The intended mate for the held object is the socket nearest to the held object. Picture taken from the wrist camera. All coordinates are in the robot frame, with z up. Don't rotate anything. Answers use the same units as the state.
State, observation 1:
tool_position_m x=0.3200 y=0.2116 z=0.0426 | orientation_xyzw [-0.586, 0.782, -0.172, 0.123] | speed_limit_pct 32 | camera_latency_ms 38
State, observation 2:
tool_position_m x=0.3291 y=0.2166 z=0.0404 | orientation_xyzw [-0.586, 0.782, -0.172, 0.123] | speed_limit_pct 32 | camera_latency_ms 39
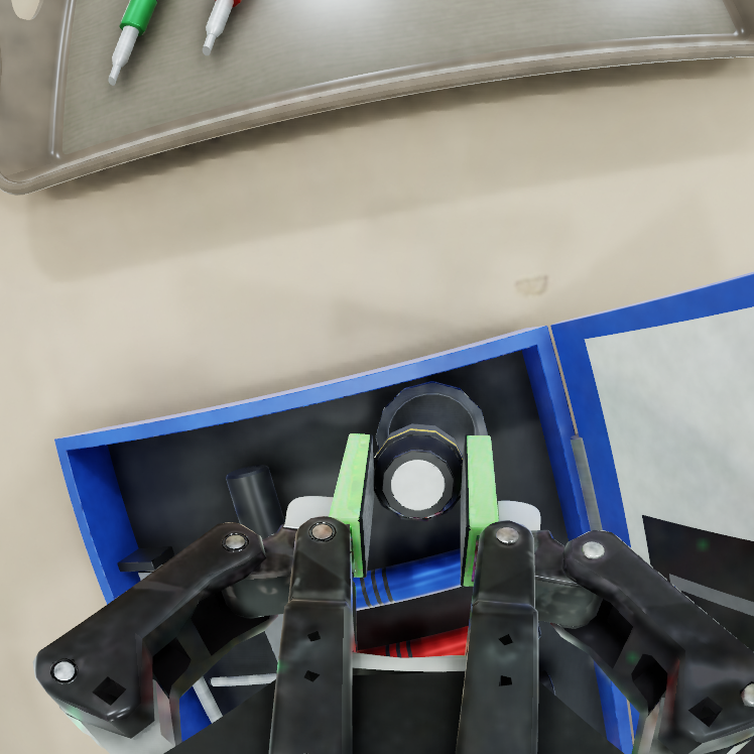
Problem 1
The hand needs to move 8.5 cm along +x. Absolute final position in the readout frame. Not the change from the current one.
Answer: x=0.4141 y=0.2166 z=0.0404
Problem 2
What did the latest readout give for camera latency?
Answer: 39 ms
